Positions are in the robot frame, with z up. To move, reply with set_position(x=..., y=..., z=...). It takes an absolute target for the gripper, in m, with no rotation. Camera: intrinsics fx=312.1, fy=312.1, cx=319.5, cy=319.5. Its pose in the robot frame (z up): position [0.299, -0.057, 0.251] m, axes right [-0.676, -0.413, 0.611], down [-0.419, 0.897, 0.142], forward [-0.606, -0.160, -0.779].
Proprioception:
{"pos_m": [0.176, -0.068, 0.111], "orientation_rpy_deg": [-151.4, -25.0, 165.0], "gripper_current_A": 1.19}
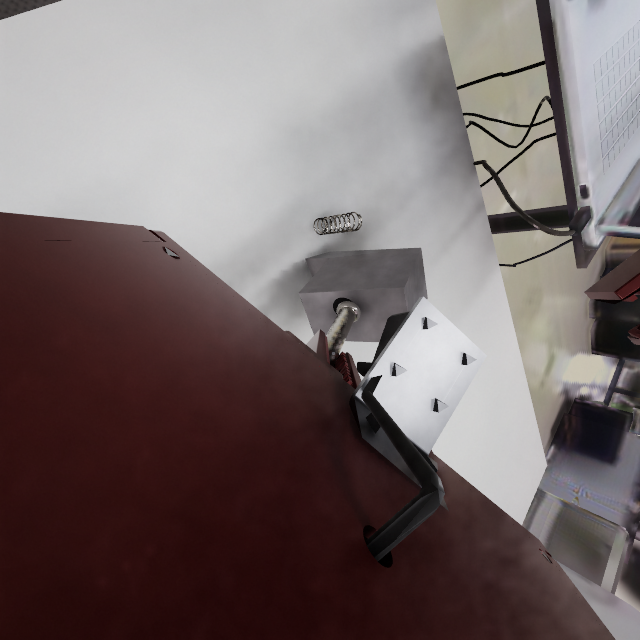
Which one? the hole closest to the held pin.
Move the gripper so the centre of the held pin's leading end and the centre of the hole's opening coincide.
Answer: set_position(x=0.176, y=-0.069, z=0.106)

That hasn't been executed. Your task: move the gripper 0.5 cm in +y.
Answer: set_position(x=0.176, y=-0.063, z=0.111)
